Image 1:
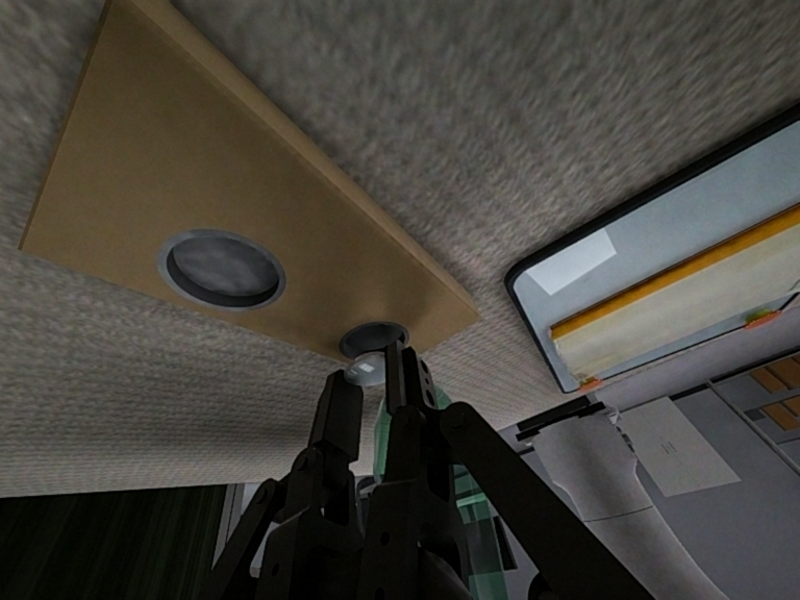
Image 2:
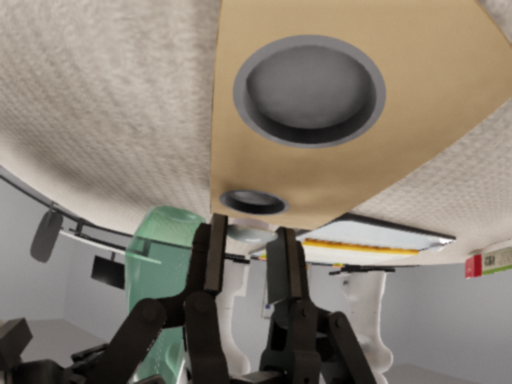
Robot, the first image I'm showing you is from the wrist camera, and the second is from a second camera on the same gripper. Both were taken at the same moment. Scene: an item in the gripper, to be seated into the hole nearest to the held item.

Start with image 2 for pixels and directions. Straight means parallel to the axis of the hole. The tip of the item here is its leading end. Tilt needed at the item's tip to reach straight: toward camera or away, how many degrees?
Away, 1.9°
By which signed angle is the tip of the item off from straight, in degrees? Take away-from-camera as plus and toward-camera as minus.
-1.9°
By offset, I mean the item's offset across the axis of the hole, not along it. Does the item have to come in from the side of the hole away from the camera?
No
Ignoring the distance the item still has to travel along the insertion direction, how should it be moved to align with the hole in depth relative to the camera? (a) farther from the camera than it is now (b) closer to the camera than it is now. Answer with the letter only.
a
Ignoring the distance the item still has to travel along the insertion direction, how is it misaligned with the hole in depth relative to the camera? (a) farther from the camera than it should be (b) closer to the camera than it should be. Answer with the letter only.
b
